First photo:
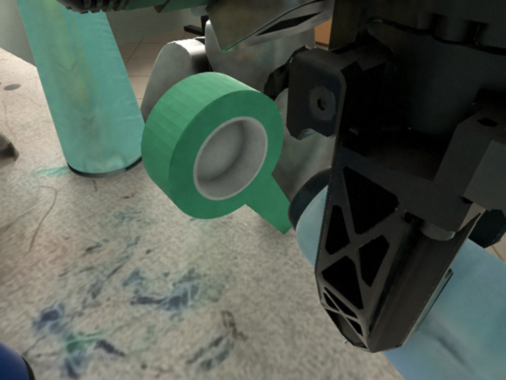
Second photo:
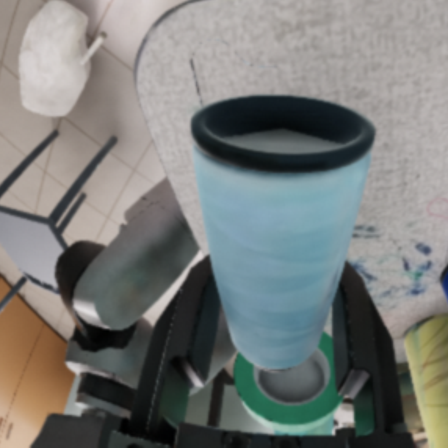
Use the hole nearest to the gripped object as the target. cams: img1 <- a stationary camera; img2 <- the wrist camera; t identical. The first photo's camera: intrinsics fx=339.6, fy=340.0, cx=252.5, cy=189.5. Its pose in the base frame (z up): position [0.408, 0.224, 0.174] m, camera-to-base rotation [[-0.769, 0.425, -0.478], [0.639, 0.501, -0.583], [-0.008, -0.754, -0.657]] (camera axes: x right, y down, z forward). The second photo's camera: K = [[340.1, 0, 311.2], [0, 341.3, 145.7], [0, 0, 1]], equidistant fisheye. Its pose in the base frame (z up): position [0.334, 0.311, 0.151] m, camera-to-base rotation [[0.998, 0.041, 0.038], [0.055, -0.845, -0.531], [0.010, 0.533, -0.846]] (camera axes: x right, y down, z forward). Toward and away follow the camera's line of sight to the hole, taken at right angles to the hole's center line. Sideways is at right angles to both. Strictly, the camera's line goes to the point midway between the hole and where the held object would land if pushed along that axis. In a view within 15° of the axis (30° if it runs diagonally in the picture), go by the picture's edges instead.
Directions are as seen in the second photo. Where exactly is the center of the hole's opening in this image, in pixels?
(291, 370)
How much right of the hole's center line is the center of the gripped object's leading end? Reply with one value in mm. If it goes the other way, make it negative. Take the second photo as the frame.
-7.8
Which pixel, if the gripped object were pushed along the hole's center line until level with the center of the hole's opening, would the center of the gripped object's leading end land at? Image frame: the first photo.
(245, 147)
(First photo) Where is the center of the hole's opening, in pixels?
(233, 160)
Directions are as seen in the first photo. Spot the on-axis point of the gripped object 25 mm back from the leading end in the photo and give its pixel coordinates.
(361, 237)
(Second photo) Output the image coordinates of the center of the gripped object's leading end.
(275, 347)
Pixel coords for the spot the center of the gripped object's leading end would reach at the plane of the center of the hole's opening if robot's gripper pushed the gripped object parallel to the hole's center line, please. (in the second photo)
(277, 376)
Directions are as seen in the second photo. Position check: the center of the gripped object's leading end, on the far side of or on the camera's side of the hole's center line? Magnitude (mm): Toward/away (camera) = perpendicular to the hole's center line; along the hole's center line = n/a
camera's side, 3.3 mm
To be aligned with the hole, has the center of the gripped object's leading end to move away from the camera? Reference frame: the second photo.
yes
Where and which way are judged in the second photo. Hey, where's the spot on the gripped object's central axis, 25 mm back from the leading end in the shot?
(276, 314)
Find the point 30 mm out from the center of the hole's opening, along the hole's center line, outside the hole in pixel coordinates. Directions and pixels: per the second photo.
(292, 350)
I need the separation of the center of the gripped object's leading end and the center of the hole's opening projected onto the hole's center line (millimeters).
42.3 mm
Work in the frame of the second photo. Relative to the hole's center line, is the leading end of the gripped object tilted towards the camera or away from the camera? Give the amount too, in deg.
towards, 9°
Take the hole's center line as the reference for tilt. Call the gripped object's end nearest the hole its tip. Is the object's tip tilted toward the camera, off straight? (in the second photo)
Yes.
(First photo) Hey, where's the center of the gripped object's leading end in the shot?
(312, 193)
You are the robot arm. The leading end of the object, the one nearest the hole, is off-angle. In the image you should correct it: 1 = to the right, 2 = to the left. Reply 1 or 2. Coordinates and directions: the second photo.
1
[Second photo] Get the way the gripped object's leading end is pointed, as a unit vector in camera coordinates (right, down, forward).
[-0.08, 0.92, 0.39]
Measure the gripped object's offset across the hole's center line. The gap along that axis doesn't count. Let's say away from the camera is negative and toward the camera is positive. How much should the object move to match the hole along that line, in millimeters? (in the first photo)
+2.1 mm
